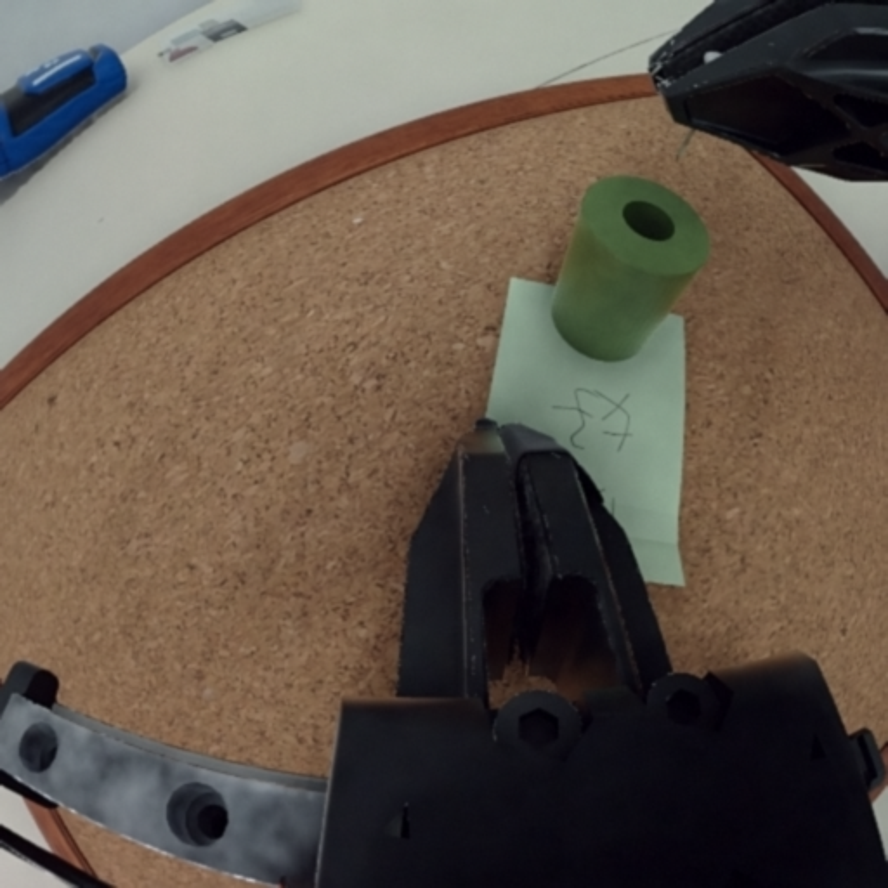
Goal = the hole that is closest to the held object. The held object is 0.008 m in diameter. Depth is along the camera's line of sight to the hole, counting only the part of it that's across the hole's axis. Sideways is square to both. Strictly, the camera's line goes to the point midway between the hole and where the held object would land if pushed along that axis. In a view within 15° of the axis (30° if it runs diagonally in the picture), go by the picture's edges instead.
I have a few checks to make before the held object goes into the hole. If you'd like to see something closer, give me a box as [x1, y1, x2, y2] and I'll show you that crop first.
[570, 110, 750, 290]
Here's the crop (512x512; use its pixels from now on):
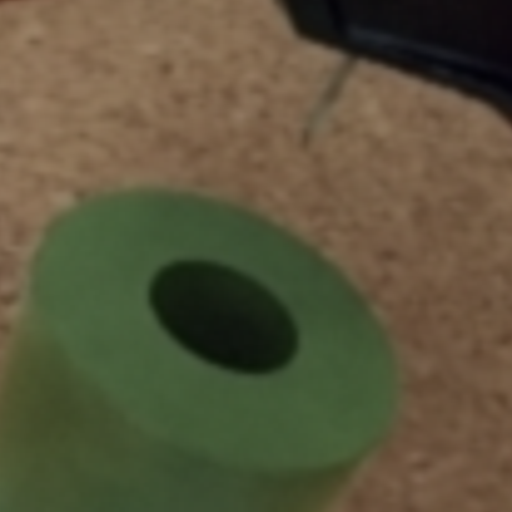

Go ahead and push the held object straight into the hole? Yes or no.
No. Swing the held object's top 3 deg to the left and 4 deg away from the viewer, pivoting on its bottom. Then push it straight in.

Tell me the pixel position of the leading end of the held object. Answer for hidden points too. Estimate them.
[301, 147]

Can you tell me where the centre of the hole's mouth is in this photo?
[224, 314]

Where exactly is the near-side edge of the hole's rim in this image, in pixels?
[202, 360]

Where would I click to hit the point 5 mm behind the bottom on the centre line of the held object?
[330, 95]

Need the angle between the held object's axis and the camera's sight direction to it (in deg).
54

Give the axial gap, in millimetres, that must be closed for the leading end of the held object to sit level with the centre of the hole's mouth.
15.9 mm

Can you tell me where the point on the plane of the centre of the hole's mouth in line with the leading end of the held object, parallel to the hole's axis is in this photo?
[226, 308]

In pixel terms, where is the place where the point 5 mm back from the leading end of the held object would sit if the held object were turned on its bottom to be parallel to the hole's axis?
[327, 90]
